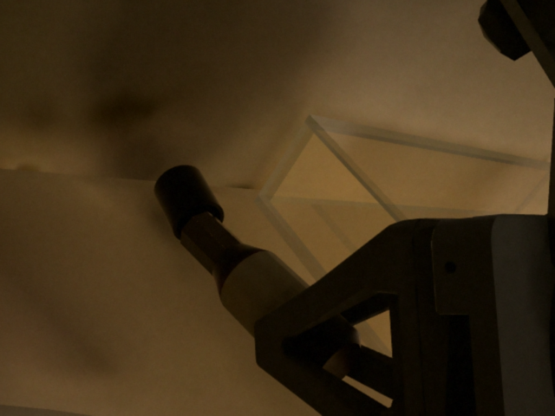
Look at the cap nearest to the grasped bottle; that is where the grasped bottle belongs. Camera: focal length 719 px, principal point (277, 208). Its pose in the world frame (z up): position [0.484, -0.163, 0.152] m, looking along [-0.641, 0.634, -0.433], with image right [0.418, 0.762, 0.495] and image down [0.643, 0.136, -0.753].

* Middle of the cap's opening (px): (198, 222)
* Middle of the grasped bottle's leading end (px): (198, 230)
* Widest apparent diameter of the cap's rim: 47 px
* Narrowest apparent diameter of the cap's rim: 31 px
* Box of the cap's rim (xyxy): [176, 204, 220, 239]
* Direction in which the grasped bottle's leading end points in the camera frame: [-0.63, -0.54, 0.56]
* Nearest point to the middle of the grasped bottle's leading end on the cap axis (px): (205, 235)
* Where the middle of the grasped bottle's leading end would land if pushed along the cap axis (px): (191, 217)
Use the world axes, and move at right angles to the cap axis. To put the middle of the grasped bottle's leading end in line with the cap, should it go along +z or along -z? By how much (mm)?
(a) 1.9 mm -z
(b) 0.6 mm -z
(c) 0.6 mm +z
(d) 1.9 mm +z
a
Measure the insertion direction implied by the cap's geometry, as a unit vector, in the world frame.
[-1.00, 0.00, -0.01]
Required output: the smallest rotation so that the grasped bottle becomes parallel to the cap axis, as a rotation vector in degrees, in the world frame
[0, 8, -11]
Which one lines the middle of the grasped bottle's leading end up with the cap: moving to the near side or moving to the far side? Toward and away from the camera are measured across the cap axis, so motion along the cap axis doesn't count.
Far side
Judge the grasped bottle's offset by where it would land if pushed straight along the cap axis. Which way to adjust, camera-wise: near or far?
Far.
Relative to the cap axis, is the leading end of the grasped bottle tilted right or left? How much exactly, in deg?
14 degrees left
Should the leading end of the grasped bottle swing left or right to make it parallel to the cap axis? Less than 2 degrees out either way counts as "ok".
Right
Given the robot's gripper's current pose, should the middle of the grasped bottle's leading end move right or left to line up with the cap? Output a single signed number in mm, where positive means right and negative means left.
1.6
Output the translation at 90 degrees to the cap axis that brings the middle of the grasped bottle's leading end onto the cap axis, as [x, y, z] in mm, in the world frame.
[0.0, 4.5, -1.9]
